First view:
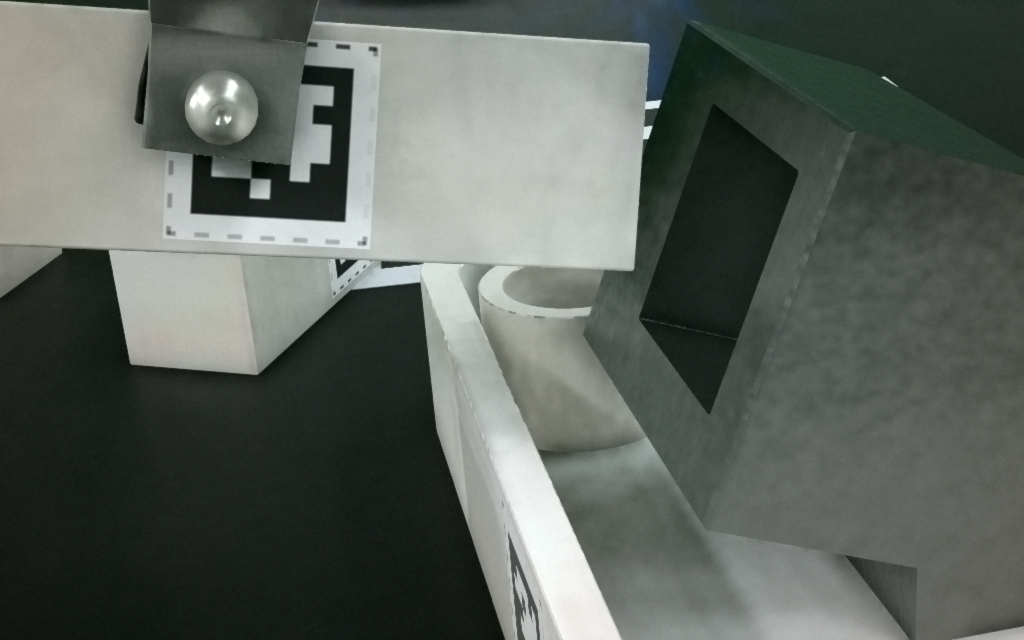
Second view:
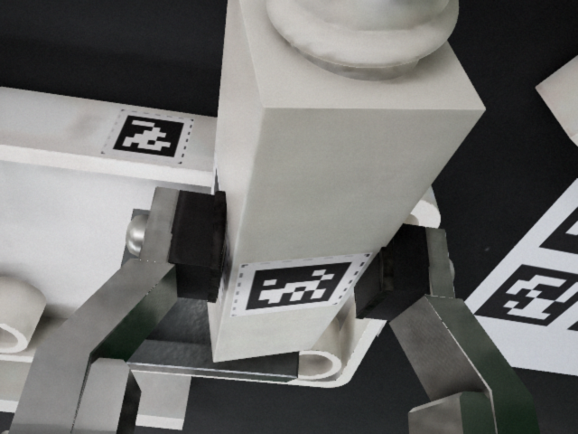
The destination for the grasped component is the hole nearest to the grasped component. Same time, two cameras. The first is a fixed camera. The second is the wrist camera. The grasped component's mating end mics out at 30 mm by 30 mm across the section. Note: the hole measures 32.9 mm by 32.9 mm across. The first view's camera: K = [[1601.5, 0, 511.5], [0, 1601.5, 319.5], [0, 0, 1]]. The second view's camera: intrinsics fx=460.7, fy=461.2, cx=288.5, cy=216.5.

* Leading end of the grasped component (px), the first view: (616, 153)
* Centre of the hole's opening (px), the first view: (711, 252)
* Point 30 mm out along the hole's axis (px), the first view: (497, 201)
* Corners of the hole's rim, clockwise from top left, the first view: (712, 102), (799, 171), (709, 416), (638, 318)
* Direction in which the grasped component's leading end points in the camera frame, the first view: [0.98, 0.03, 0.17]
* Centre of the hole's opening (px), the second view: (193, 292)
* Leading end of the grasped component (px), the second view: (256, 308)
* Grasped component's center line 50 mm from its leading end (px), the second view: (285, 223)
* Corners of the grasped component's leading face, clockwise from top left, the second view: (203, 269), (293, 262), (311, 349), (213, 362)
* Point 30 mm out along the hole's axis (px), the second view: (186, 267)
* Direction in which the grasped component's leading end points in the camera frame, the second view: [-0.19, 0.55, 0.82]
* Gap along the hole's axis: 9.5 mm
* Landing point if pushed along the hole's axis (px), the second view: (254, 314)
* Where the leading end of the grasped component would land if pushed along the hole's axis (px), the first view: (677, 168)

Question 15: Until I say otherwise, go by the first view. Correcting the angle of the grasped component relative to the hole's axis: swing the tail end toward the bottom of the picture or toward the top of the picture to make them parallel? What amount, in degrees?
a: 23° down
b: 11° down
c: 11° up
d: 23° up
c

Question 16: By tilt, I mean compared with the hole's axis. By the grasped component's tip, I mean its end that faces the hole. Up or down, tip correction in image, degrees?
Down 11°

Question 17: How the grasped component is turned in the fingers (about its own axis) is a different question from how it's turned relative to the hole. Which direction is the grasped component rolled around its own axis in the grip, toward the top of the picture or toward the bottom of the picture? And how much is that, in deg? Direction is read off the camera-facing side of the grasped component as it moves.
Up, 13°

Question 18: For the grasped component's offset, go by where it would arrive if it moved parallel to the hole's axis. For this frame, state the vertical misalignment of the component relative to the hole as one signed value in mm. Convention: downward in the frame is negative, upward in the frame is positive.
+10.0 mm

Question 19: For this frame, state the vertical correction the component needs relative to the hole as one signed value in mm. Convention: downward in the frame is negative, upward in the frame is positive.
-10.0 mm

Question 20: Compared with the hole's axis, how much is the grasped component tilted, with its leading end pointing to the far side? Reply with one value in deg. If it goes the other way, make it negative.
-6

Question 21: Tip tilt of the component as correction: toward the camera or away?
As correction, the tip should be tilted 6° away from the camera.

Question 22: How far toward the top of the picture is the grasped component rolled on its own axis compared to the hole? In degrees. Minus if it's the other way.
13

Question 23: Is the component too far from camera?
Yes

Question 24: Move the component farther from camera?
No
